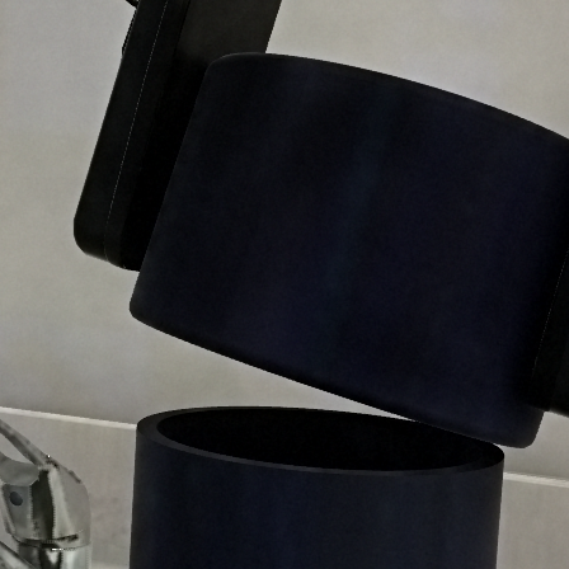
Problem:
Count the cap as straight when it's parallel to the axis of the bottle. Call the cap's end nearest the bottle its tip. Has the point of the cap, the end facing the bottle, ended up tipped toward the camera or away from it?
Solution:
Toward the camera

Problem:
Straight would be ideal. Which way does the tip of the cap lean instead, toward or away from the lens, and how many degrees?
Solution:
Toward the lens, 5°

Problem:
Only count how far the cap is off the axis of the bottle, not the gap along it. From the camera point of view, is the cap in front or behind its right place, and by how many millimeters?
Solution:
Behind, 1.8 mm

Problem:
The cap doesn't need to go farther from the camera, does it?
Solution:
No, it doesn't.

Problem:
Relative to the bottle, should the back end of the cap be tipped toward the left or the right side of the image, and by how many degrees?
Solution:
Toward the left side, 15 degrees
